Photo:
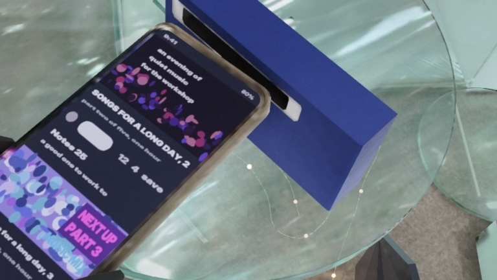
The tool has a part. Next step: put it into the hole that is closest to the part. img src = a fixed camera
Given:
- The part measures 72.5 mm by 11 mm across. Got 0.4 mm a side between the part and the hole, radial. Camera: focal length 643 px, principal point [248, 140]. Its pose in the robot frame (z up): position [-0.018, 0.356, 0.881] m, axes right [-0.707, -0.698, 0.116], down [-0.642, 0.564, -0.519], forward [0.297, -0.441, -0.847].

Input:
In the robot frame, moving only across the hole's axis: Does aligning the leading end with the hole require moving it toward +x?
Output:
no

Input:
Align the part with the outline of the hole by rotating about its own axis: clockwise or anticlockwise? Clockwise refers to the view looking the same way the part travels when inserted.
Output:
clockwise

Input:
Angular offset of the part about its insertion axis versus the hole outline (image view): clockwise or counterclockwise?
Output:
counterclockwise

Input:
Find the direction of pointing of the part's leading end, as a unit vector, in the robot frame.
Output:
[0.09, -0.99, 0.08]

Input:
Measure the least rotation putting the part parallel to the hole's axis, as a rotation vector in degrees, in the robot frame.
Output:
[4, 0, -5]

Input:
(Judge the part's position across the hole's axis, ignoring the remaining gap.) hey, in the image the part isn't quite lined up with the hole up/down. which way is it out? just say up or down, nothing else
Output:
up

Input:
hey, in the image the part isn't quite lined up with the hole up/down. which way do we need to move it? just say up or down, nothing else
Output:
down

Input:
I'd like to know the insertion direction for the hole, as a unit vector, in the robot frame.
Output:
[0.00, -1.00, 0.00]

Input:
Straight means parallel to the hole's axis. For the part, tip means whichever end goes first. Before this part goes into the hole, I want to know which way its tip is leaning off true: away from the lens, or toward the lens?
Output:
Toward the lens

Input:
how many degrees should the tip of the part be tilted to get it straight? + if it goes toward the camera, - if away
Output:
-2°
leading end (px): [219, 60]
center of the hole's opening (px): [233, 58]
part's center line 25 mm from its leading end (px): [184, 93]
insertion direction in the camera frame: [0.70, -0.56, 0.44]
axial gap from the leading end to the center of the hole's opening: 6 mm
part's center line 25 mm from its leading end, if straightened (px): [181, 88]
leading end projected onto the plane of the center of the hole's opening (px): [228, 54]
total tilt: 7°
